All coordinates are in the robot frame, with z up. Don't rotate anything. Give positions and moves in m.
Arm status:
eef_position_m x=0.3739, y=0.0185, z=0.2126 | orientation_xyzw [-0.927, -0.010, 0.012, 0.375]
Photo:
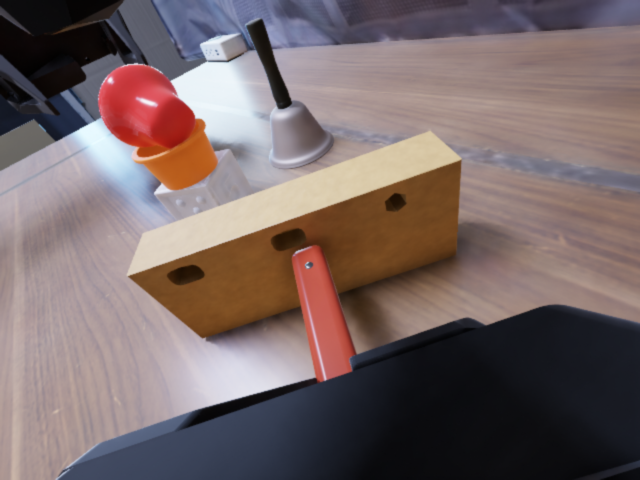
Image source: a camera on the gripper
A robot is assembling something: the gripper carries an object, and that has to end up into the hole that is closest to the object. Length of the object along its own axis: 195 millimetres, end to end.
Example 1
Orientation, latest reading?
[-0.927, -0.010, 0.012, 0.375]
